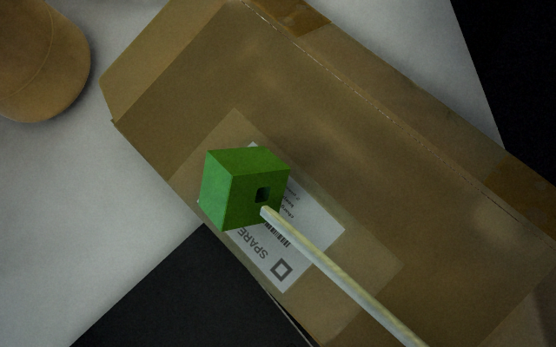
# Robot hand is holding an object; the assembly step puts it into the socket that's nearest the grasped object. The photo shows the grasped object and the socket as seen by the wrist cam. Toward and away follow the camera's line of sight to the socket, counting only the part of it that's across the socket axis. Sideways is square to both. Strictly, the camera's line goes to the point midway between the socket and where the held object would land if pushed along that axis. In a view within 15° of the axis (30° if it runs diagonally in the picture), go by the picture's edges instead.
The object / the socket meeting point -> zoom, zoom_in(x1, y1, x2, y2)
zoom_in(190, 160, 290, 260)
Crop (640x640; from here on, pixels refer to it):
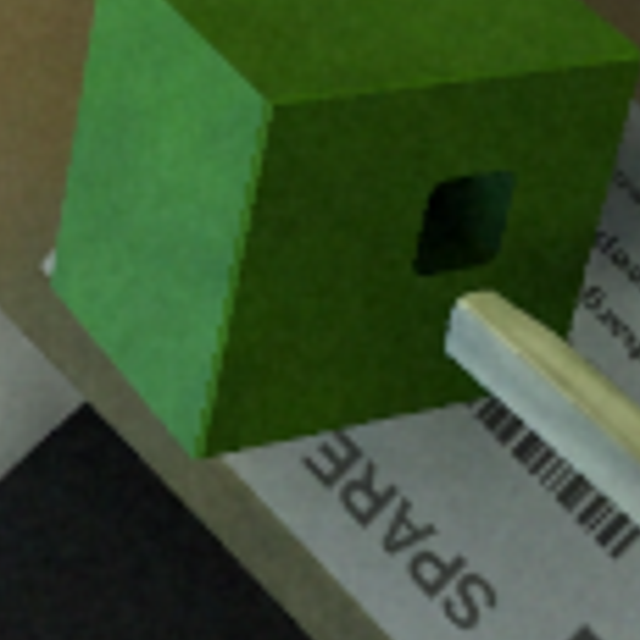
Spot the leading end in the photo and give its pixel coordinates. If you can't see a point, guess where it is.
(466, 317)
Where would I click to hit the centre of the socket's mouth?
(464, 223)
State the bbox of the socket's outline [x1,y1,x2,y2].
[409, 167, 519, 279]
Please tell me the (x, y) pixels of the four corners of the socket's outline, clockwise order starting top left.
(432, 181), (519, 167), (495, 263), (409, 279)
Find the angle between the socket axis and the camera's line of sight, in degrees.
49°
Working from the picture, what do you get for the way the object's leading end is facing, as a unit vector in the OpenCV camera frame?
[-0.64, -0.50, 0.58]
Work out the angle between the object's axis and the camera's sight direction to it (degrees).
56°
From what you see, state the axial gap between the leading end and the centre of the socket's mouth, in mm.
8.1 mm
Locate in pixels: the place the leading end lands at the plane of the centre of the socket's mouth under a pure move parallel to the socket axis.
(406, 258)
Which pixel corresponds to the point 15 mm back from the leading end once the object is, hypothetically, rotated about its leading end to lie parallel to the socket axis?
(586, 437)
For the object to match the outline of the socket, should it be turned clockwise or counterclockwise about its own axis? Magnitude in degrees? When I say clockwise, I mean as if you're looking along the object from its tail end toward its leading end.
Hard to tell from this view: somewhere between 18° clockwise and 11° counterclockwise. I'd look again from closer, or from another side.
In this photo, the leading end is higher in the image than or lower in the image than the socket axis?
lower
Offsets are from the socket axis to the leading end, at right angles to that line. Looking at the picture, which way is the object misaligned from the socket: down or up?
Down
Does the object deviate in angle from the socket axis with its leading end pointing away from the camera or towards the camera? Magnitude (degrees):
towards, 6°
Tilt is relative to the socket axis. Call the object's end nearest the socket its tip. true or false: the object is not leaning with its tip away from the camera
true
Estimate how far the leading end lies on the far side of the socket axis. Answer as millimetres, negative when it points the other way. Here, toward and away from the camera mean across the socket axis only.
-1.9
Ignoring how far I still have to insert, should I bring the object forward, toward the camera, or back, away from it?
I should bring it back.
